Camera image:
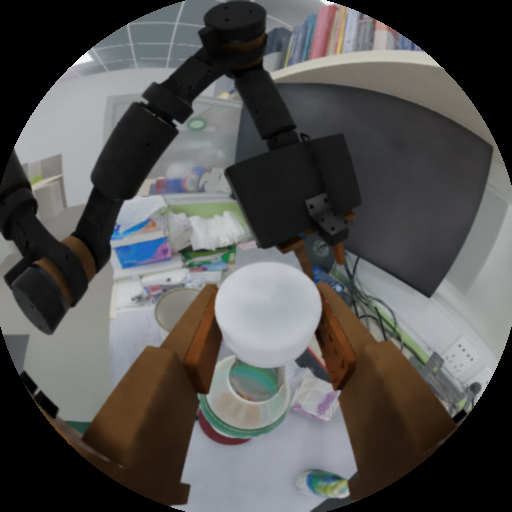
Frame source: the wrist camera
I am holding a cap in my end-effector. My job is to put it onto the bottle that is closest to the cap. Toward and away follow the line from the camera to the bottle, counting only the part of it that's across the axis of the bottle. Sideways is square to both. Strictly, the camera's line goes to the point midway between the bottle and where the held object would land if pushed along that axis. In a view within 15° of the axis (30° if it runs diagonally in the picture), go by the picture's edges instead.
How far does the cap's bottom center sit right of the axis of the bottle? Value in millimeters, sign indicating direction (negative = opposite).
-4.4
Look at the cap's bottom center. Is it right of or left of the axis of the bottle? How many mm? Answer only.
Left, 4.4 mm
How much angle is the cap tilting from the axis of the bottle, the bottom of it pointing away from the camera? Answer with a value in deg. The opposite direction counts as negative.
14.3
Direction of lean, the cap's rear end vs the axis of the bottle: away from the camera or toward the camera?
Toward
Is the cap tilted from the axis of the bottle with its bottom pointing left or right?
Right
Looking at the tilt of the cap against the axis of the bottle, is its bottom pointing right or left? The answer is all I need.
Right
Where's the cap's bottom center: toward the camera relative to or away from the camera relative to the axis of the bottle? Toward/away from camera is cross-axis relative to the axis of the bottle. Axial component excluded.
Away
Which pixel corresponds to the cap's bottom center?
[267, 324]
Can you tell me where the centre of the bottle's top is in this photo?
[259, 370]
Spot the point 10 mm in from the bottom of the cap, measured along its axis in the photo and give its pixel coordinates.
[268, 309]
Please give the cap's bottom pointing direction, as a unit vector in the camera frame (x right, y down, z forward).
[0.04, 0.73, 0.68]
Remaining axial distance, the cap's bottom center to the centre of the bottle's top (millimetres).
29.7 mm
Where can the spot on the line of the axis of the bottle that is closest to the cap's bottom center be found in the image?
[276, 337]
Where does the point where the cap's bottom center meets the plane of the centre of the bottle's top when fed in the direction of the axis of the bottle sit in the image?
[253, 360]
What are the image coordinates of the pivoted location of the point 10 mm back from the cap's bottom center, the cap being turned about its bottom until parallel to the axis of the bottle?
[274, 304]
